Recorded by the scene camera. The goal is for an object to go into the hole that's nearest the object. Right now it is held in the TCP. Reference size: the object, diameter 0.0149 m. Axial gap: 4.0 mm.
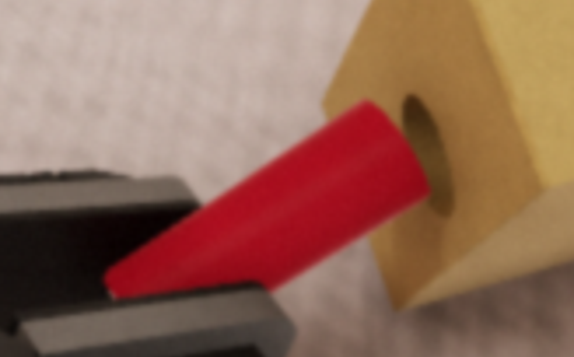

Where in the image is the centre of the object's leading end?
(394,148)
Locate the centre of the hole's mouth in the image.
(427,156)
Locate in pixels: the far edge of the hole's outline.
(410,161)
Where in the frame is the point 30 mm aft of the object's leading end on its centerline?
(197,275)
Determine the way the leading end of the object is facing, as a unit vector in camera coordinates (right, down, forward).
[0.84, -0.53, 0.08]
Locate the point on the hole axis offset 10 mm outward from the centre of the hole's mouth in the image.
(353,177)
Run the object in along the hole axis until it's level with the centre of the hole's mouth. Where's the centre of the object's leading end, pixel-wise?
(424,140)
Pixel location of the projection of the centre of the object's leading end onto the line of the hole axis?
(397,165)
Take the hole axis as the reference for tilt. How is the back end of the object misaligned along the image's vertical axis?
Tilted down
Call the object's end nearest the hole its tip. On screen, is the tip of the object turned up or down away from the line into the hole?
up
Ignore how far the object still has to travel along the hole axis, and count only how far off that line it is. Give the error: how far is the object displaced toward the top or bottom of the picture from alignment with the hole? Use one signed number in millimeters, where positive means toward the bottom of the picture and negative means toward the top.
-2.2 mm
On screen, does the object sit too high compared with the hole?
Yes
